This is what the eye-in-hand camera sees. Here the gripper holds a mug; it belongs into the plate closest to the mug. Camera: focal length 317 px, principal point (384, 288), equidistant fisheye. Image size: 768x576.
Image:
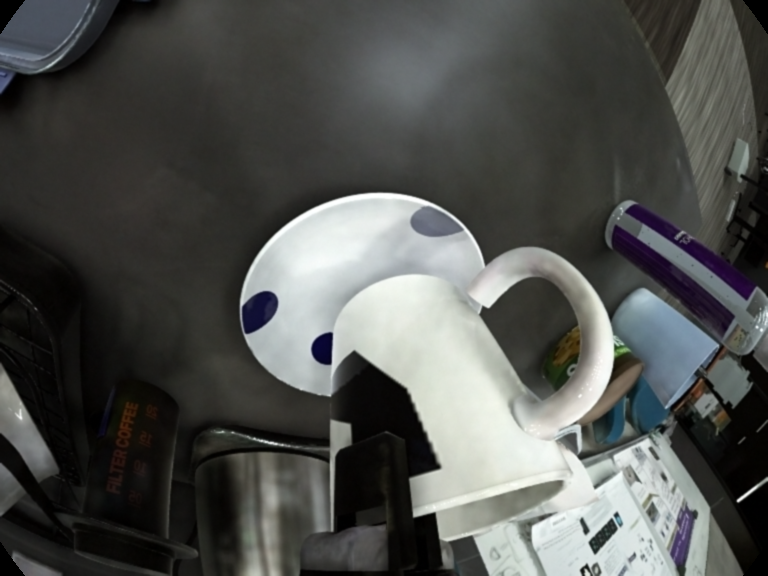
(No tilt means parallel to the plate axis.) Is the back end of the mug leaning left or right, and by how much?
Left, 6.2°
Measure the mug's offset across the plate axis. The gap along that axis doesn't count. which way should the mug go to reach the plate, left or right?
left
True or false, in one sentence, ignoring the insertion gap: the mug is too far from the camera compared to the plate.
True, it is too far from the camera.
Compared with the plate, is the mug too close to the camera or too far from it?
Too far
